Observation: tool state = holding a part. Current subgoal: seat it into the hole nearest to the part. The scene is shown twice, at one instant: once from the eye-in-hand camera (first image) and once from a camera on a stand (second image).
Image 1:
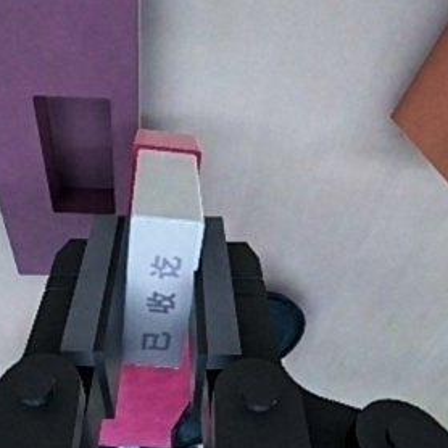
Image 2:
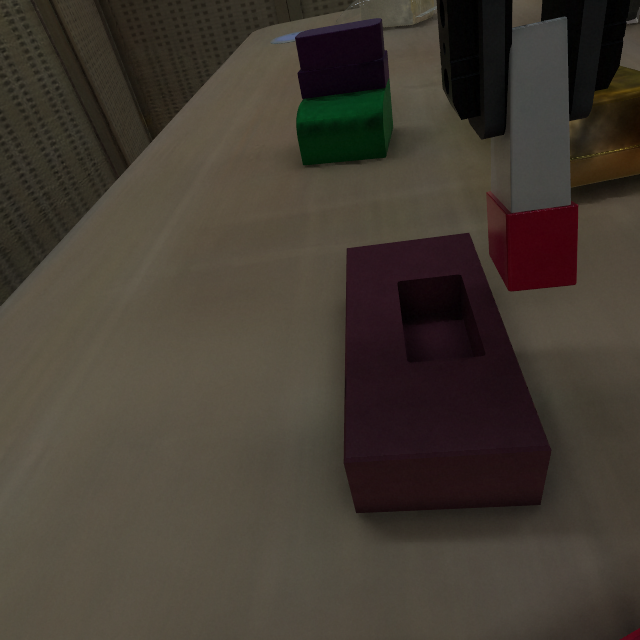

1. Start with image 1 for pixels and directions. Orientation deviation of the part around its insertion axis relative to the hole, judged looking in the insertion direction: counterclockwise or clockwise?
clockwise
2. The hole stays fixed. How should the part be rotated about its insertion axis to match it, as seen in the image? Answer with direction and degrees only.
counterclockwise 4 degrees
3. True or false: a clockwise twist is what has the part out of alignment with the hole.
True
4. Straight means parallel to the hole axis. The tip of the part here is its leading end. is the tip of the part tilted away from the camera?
yes
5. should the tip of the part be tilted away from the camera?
no
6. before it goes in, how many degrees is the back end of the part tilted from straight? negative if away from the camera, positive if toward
+16°
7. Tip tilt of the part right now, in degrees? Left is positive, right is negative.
-3°
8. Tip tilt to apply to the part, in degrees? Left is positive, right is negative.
+3°
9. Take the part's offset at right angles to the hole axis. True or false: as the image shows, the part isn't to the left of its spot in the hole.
True
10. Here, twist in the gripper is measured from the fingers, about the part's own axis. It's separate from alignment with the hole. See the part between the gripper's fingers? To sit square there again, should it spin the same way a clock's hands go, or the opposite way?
It should spin the opposite way to a clock's hands, by 6°.
